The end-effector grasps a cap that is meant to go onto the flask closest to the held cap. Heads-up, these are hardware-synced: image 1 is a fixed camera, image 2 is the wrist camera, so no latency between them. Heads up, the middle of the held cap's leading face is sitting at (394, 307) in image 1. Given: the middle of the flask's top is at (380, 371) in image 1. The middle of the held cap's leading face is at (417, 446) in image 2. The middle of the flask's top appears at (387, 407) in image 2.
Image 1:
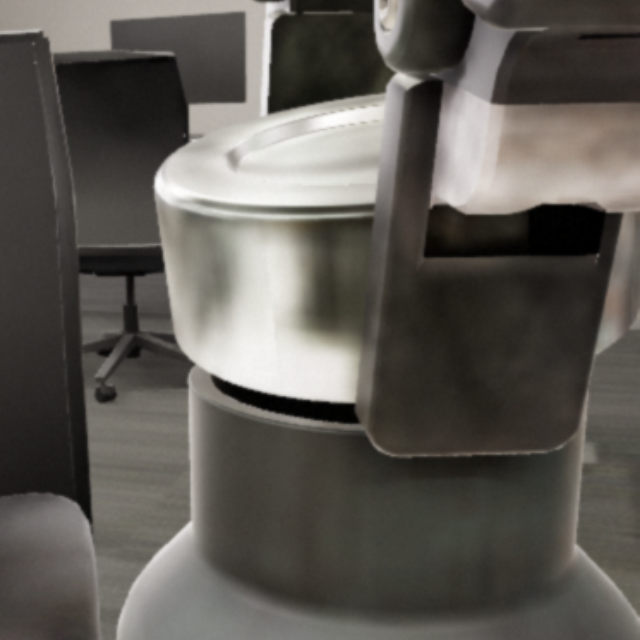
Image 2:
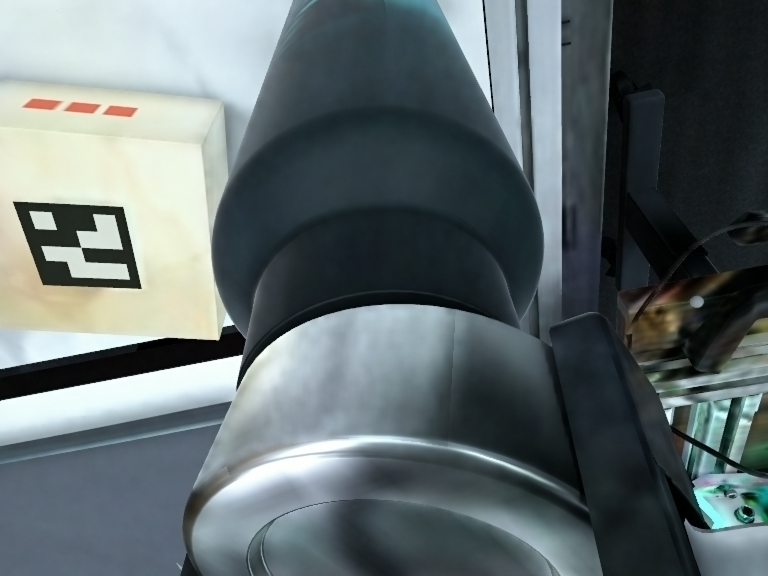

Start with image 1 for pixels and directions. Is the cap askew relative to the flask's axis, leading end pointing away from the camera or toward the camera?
away

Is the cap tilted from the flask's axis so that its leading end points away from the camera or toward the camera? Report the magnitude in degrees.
9.5° away

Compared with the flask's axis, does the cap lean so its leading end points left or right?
right

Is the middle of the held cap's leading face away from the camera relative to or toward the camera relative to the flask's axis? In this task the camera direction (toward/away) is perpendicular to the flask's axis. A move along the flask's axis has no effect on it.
away

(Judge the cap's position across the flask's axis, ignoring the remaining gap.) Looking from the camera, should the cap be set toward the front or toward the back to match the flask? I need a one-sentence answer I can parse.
It should be set toward the front.

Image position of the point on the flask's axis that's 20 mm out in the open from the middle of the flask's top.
(384, 213)

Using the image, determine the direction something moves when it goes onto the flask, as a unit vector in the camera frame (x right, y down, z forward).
[0.04, 0.96, 0.28]

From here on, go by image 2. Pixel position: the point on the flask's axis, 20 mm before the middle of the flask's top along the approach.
(395, 523)

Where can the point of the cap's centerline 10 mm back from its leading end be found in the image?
(411, 504)

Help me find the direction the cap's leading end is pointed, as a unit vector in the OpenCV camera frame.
[0.14, -0.60, 0.79]

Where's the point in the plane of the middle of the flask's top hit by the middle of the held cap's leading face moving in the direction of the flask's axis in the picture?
(413, 407)

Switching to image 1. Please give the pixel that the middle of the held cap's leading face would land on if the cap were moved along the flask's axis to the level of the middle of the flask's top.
(392, 363)
